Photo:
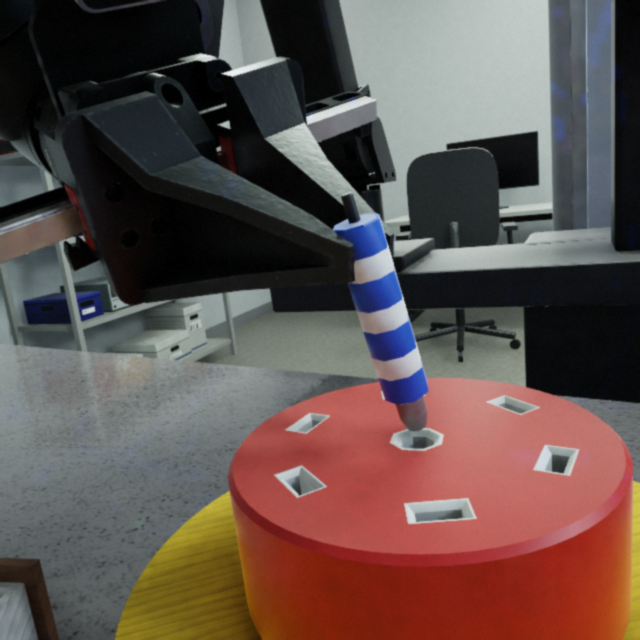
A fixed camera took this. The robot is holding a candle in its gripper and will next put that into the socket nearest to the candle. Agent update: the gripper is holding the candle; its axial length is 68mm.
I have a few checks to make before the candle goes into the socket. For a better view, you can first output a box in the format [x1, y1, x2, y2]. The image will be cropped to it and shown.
[340, 300, 500, 460]
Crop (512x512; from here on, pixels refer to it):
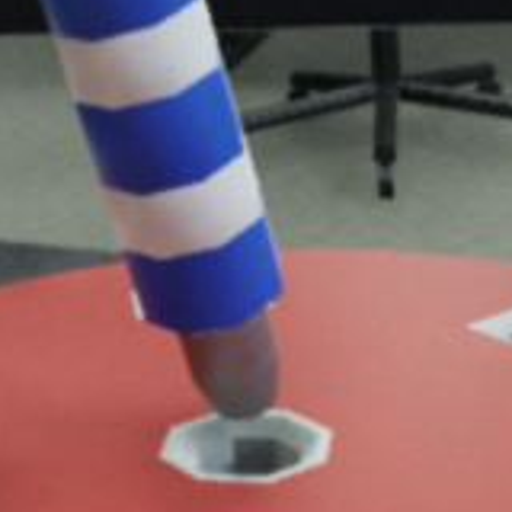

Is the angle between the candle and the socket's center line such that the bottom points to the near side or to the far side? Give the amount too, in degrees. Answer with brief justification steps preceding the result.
If it were straight, the candle would be seen about 66° from end-on
It's seen about 57° from end-on
Its tail end leans 66 - 57 = 9° to the near side, so its bottom points to the far side
Final answer: 9 degrees to the far side

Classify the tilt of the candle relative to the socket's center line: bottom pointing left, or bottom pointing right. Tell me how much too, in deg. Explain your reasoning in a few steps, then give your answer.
Bottom at (246, 403)
30 mm back along its center line: (155, 104)
If it were straight, that would be at (220, 73)
The difference has a component of 66.3 px left
At about 12.07 px/mm, that's 66.3 / 12.07 = 5.5 mm
Its tail end leans asin(5.5 / 30) = 11° that way, so its bottom points right
Final answer: 11 degrees right

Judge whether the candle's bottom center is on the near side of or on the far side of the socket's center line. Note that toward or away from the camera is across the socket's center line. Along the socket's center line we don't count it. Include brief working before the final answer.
Bottom at (246, 403), socket at (245, 444)
Gap along the axis ≈ 1.7 mm
Pushed straight in, it lands at (248, 420)
Its miss has a component of 23.9 px to the far side
Scale that way ≈ 4.89 px/mm
Offset = 23.9 / 4.89 = 4.9 mm
Final answer: Far side
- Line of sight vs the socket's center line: 65 degrees
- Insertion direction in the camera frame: [0.11, 0.97, 0.21]
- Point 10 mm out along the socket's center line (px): (236, 335)
